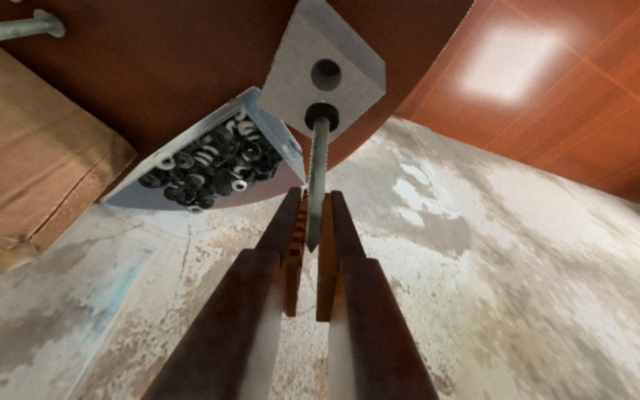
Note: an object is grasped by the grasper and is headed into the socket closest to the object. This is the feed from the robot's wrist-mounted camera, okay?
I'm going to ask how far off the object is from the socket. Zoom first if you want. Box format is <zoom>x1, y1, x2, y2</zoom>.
<zoom>180, 0, 410, 230</zoom>
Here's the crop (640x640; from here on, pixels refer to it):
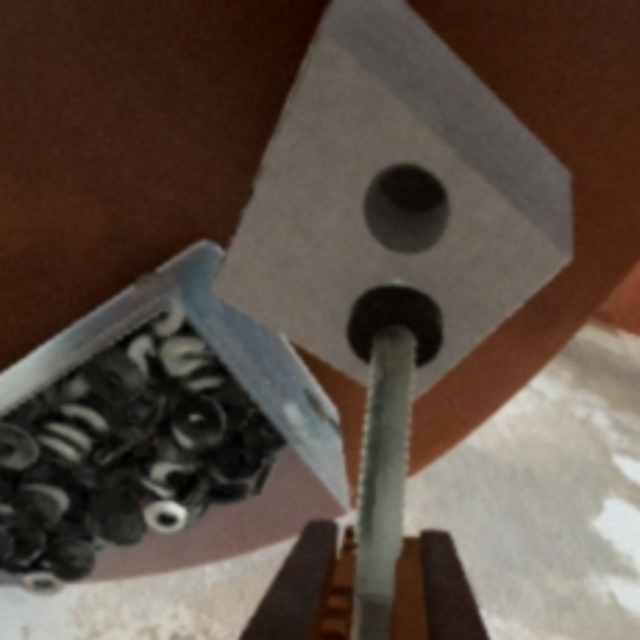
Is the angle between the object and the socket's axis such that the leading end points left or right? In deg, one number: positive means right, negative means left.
-5
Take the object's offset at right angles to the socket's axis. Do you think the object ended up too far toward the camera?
Yes
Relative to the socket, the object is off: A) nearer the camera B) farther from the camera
A
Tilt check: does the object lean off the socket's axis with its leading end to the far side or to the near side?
near side
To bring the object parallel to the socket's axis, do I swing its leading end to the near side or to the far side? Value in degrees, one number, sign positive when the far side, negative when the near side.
7
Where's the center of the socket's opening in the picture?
(406, 212)
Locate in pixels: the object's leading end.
(397, 303)
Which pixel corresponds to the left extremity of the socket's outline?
(363, 200)
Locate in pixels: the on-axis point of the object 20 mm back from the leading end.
(388, 418)
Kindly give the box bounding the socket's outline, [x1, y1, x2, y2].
[363, 163, 450, 254]
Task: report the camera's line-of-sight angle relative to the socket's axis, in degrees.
30
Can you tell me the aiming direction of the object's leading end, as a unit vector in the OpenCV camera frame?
[0.07, -0.94, 0.34]
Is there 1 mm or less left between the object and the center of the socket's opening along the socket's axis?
no
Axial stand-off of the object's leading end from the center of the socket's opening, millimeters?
27.4 mm
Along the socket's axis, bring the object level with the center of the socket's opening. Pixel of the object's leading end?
(419, 196)
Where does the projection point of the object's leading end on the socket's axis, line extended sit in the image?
(383, 317)
